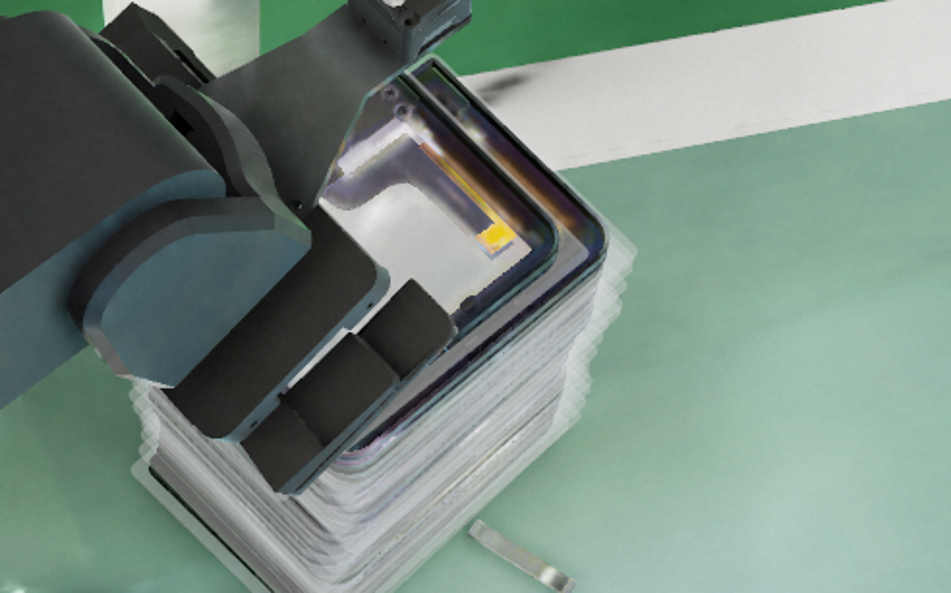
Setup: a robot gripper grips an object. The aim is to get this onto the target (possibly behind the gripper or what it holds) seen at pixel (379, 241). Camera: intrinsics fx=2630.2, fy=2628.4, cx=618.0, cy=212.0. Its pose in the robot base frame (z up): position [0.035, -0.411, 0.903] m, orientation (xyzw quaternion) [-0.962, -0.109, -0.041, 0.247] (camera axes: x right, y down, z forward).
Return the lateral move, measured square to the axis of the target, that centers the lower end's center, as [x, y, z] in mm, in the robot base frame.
[11.6, 17.7, 0.0]
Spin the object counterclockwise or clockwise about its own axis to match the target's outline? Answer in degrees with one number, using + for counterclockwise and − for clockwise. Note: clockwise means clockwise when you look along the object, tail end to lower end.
1
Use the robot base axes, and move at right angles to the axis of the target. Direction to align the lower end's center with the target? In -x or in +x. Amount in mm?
11.6 mm +x
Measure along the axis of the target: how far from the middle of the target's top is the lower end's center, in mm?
12.5 mm
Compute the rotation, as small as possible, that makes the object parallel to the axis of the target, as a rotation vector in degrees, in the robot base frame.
[0, -1, 0]
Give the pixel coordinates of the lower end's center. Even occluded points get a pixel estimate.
(332, 263)
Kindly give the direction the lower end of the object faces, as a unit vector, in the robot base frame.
[-0.02, 0.00, -1.00]
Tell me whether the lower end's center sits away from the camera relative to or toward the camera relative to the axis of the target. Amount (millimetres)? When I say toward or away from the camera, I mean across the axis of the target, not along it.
15.7 mm toward
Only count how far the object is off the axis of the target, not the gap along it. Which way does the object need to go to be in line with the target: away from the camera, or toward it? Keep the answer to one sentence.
It needs to go away from the camera.
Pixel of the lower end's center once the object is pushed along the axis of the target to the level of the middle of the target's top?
(331, 281)
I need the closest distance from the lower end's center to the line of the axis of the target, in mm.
21.1
